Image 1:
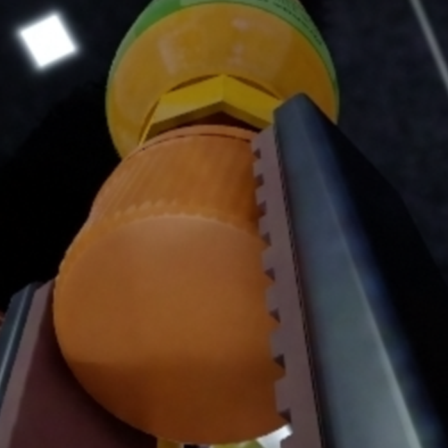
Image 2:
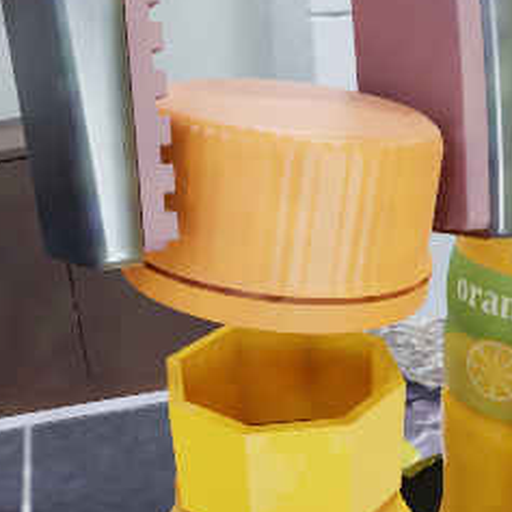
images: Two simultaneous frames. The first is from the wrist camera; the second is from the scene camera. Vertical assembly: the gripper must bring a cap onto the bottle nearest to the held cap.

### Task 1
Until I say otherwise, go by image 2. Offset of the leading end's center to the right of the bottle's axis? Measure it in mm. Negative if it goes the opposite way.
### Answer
0
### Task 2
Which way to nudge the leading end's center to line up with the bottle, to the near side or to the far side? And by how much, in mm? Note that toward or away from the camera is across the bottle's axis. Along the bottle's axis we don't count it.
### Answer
2 mm to the near side
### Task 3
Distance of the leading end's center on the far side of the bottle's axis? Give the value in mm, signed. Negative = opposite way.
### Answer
+2
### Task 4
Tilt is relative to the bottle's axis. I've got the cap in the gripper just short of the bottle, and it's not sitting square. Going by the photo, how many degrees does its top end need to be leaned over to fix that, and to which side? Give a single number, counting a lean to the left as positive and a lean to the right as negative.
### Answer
9°
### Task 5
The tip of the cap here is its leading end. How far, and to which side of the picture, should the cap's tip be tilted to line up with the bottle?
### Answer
9° to the right
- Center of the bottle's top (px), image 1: (216, 190)
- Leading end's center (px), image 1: (218, 242)
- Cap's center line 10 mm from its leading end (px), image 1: (203, 291)
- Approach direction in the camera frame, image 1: [-0.02, -0.25, 0.97]
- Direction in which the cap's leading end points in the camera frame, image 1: [0.12, -0.29, 0.95]
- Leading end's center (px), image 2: (274, 265)
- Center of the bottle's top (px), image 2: (282, 368)
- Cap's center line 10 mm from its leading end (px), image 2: (283, 174)
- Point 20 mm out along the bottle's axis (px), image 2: (270, 191)
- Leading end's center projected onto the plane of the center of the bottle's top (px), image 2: (280, 360)
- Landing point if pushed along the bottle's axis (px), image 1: (221, 202)
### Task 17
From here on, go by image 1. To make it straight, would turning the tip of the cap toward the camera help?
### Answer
No
